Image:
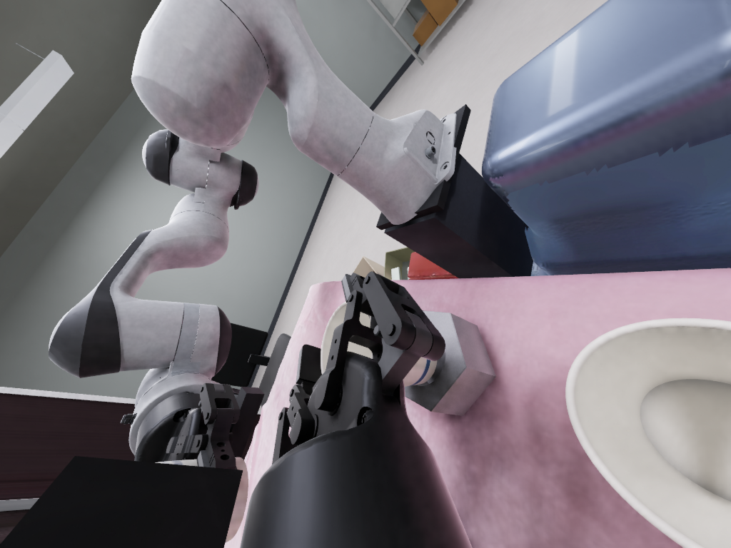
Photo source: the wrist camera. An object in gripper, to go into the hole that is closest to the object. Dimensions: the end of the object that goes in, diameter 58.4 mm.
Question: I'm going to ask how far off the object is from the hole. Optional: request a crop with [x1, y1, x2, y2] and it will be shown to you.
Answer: [320, 260, 500, 440]
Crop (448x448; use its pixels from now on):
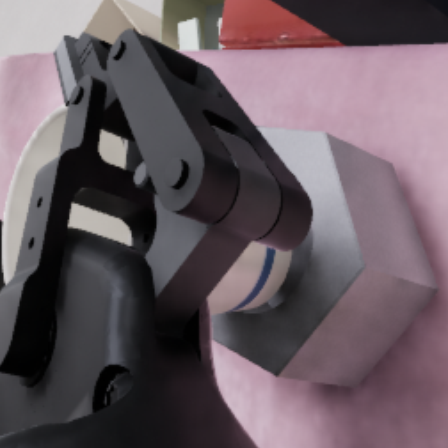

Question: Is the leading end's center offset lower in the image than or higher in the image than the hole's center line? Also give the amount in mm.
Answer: Lower, 3.5 mm

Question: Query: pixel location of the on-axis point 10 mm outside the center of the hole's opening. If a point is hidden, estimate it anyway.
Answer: (233, 226)

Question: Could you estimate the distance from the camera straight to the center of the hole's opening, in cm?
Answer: 24.5 cm

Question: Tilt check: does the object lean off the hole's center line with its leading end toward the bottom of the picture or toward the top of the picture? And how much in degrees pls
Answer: Up, 6°

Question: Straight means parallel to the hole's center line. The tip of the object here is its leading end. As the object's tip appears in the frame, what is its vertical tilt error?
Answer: Tip tilted up

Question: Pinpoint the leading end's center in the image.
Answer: (236, 237)

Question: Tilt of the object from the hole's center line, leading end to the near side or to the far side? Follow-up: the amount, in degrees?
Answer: Far side, 5°

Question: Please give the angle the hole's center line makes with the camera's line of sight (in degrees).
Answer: 43°

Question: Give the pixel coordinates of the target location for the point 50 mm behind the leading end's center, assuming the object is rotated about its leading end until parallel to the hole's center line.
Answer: (137, 207)

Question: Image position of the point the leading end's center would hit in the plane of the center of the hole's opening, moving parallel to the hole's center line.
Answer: (248, 240)

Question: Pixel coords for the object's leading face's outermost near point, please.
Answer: (292, 253)

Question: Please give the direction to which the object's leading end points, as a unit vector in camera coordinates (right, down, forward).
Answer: [0.78, 0.29, 0.56]

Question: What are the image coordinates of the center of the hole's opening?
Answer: (250, 231)
